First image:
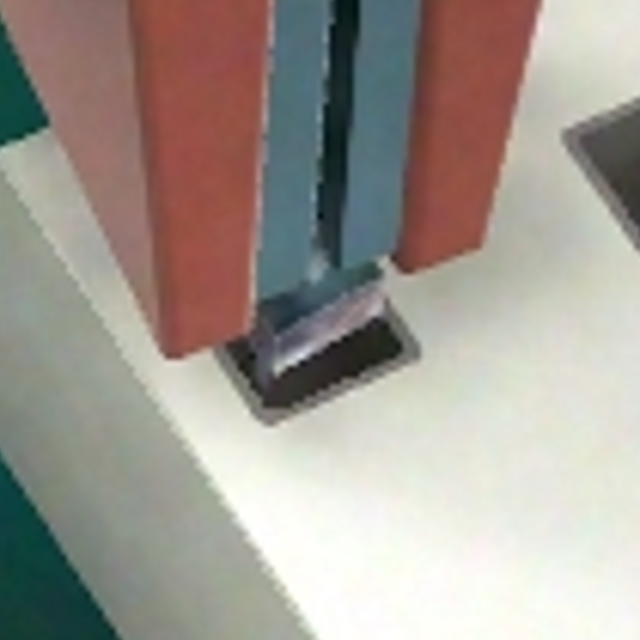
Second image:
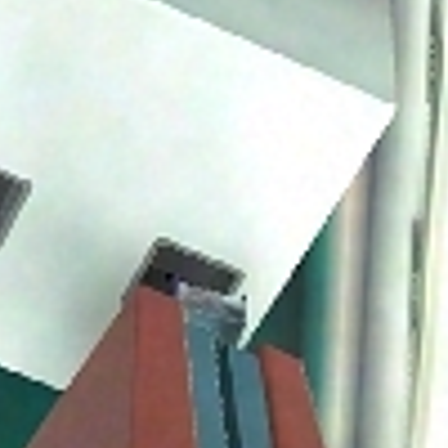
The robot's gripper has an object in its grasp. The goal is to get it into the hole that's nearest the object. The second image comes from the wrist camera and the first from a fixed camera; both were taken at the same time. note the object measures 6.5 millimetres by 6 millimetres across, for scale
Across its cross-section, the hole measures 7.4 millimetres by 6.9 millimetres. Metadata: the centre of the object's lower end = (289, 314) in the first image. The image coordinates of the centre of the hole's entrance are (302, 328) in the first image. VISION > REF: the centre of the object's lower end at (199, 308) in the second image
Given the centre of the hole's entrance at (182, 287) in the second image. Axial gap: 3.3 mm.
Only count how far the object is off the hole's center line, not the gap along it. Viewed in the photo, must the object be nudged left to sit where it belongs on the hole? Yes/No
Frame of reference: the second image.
Yes
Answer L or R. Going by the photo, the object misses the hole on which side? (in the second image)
R
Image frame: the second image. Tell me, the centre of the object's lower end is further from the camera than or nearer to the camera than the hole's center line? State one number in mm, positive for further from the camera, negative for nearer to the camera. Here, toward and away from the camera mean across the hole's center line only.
-0.3
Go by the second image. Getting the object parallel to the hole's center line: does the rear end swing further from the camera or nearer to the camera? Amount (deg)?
further, 2°
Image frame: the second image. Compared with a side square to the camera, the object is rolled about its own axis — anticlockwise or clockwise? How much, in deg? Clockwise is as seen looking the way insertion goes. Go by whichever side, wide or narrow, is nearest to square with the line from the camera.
clockwise, 21°
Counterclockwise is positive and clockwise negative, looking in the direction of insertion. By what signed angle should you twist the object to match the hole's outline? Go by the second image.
-5°
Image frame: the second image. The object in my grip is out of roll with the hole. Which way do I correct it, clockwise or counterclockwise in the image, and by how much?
Clockwise, by 5°.
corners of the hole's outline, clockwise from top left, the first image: (196, 305), (335, 243), (408, 352), (269, 414)
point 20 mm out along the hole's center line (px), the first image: (317, 80)
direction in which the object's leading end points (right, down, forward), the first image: [0.00, 0.51, 0.86]
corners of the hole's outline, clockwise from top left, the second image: (161, 243), (238, 275), (203, 331), (128, 300)
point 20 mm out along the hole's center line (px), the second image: (171, 435)
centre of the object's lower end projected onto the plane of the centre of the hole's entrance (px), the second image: (200, 285)
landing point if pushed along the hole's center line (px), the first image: (287, 354)
